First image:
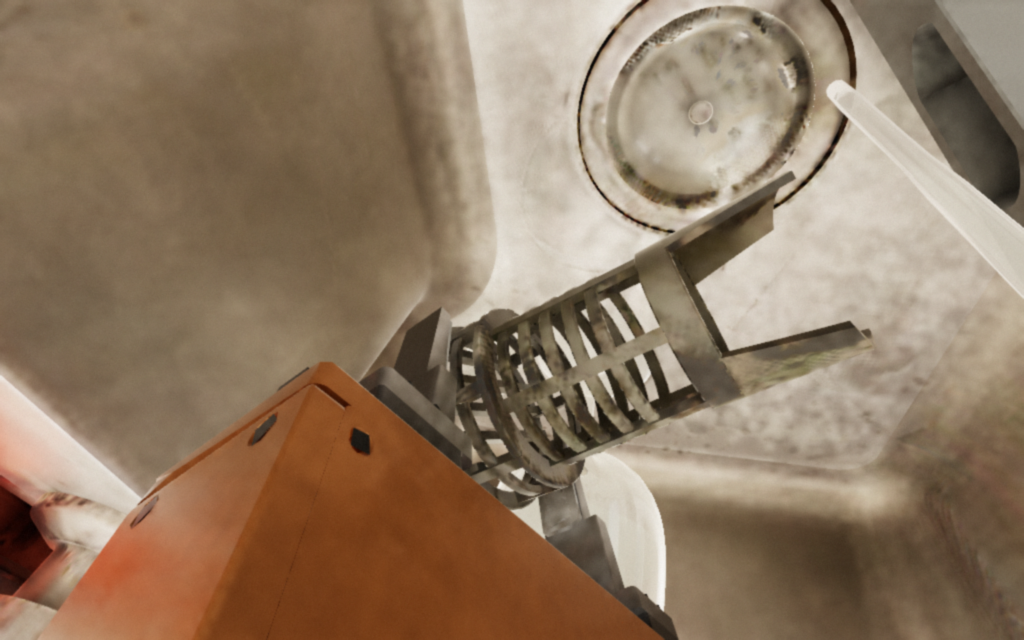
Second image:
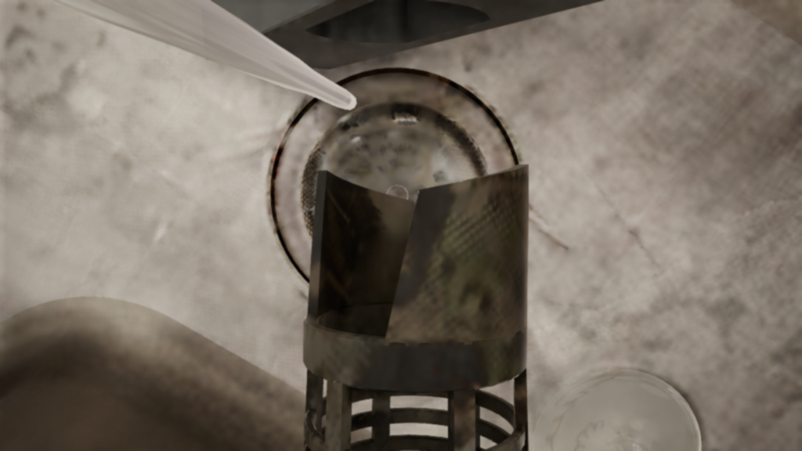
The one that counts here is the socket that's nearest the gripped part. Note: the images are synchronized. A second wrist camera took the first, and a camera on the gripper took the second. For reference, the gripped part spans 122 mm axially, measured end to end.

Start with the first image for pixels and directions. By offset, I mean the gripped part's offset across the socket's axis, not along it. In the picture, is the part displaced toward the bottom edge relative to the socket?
Yes
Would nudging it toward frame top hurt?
No
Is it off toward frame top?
No
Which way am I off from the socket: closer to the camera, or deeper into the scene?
Closer to the camera.
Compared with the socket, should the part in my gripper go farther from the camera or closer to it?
It should go farther from the camera.
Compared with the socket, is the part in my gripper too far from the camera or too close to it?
It's too close to the camera.
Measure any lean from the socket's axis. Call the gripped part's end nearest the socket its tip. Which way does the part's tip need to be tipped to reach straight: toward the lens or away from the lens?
Toward the lens, by 8°.
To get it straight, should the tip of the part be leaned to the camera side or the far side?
Lean it 8° to the camera side.
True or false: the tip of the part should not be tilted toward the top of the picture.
True
